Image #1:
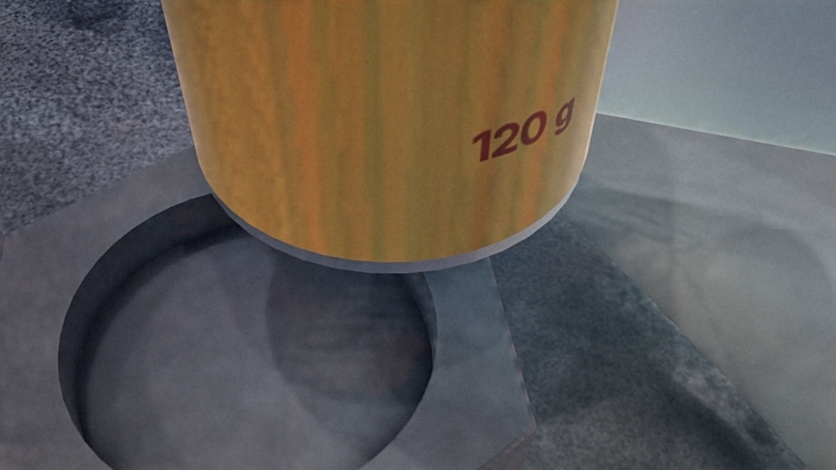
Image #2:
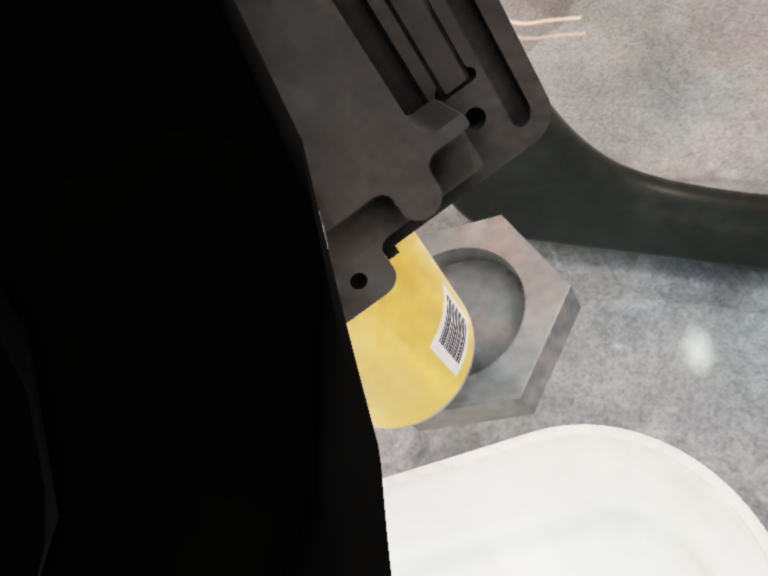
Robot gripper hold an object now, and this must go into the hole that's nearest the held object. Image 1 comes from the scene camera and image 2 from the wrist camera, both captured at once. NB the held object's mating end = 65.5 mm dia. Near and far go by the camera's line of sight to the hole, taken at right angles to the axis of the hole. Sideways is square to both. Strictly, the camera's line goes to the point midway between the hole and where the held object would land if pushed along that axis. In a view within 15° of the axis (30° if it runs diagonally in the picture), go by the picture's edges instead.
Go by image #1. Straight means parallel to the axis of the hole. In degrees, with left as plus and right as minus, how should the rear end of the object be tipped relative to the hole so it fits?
-2°
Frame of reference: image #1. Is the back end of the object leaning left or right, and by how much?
Left, 2°
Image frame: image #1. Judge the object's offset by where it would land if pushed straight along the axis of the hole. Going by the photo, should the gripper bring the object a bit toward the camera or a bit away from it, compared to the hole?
A bit toward the camera, 19 mm.
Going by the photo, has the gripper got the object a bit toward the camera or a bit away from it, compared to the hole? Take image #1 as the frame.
A bit away from the camera, 19 mm.
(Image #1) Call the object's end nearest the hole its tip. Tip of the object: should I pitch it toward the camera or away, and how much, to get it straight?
Away, 5°
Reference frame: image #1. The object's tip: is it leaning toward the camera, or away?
toward
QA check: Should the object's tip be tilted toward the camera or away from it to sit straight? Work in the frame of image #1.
The tip should be tilted 5° away from the camera.
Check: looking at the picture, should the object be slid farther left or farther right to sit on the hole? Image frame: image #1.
Farther left
